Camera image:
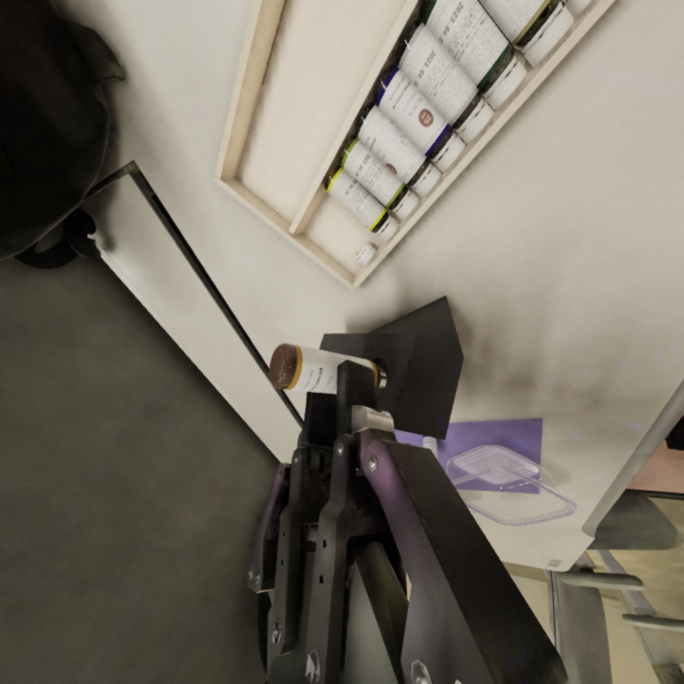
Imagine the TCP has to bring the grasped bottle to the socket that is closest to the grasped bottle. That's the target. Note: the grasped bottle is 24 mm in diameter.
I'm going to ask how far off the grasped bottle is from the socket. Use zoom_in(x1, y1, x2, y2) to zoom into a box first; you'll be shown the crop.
zoom_in(260, 270, 490, 500)
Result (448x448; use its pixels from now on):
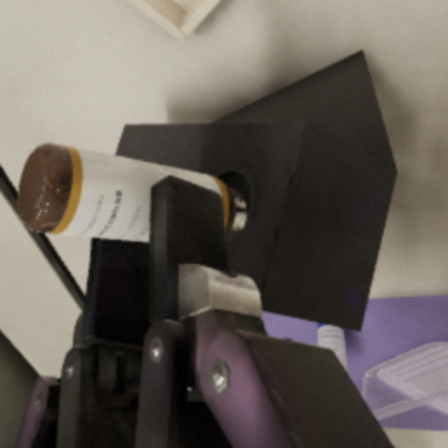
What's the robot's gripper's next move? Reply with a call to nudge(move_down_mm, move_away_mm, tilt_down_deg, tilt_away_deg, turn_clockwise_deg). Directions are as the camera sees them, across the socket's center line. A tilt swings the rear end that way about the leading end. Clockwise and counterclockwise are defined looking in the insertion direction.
nudge(-3.3, 17.0, -7, 5, 0)
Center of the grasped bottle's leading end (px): [227, 213]
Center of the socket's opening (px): [225, 203]
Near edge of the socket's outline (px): [247, 211]
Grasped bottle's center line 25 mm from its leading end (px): [171, 205]
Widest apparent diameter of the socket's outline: 68 px
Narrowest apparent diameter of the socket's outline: 45 px
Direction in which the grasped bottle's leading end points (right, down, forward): [0.79, 0.20, 0.58]
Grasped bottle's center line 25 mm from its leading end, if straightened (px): [170, 194]
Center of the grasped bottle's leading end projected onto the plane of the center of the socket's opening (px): [251, 221]
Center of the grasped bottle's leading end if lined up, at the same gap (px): [202, 195]
